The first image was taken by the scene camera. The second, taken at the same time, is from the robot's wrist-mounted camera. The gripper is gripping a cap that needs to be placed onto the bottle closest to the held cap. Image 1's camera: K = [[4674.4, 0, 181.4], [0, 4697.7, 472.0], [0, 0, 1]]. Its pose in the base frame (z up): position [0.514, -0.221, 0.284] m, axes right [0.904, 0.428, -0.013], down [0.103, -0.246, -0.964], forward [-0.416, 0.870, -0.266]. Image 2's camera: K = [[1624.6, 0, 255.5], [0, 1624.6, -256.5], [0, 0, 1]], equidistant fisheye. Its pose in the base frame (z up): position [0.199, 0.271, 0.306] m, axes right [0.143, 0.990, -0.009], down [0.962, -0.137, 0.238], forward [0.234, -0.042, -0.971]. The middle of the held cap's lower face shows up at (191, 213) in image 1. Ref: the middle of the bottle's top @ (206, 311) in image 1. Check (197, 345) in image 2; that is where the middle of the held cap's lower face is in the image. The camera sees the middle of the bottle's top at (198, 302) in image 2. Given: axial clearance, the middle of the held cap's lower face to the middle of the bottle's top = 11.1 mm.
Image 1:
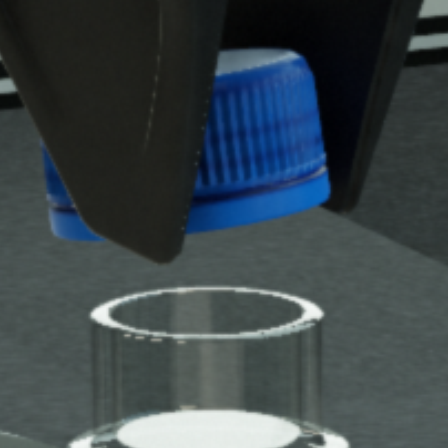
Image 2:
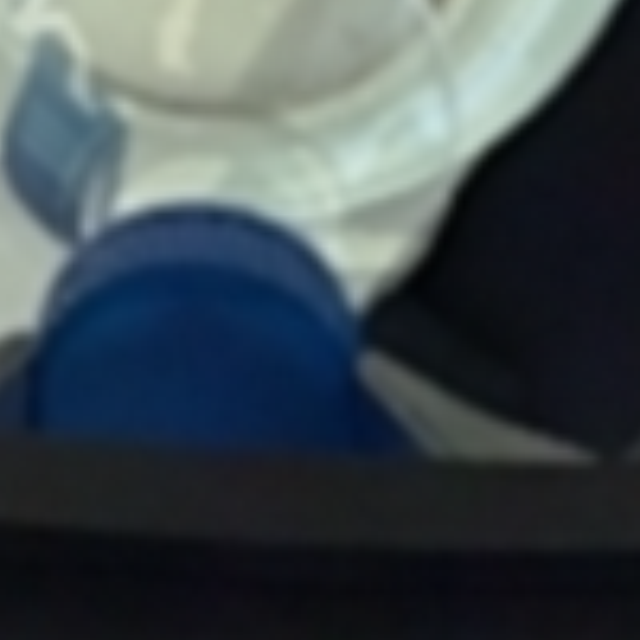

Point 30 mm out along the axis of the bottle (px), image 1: (203, 51)
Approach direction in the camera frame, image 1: [0.01, 0.96, 0.27]
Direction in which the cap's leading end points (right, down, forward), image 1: [0.13, 0.97, 0.19]
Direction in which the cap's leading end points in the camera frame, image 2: [0.01, -0.10, 1.00]
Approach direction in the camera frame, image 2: [0.01, -0.24, 0.97]
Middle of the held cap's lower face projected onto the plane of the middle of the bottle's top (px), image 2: (202, 285)
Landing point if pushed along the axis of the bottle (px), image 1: (192, 308)
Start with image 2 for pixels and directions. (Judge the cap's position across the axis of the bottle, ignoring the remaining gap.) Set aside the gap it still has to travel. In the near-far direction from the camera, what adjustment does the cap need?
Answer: Move it farther from the camera.
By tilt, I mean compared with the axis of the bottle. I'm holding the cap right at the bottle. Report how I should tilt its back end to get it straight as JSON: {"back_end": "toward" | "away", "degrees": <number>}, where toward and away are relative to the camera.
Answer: {"back_end": "away", "degrees": 8}
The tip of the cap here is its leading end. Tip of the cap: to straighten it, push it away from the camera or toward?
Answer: Toward
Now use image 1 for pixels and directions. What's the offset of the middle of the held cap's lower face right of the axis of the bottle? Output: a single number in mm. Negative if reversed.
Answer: -1.6
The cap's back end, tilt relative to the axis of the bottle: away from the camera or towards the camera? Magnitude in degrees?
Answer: Away, 4°
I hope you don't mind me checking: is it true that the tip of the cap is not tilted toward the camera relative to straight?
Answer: No
